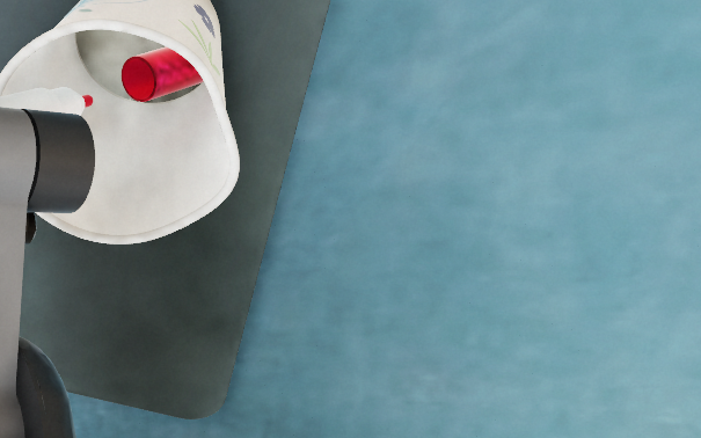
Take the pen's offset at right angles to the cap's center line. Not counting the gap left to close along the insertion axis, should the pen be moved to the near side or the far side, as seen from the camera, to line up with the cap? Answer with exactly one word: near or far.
near

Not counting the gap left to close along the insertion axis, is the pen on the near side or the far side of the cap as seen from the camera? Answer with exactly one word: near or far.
far

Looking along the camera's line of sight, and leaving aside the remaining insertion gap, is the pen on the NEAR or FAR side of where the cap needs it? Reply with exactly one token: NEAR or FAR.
FAR

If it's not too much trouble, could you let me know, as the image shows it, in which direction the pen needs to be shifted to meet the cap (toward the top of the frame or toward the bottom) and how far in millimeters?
Toward the top of the frame, 1.6 mm

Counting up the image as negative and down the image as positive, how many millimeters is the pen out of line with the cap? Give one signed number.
+1.6 mm

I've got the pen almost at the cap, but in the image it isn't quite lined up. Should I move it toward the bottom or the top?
top

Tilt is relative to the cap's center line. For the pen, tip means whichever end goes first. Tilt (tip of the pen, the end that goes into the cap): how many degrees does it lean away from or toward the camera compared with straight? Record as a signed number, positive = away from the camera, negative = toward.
11°

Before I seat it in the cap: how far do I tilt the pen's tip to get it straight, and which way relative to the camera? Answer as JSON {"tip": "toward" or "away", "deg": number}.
{"tip": "toward", "deg": 11}

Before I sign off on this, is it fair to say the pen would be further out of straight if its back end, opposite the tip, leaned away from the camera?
No
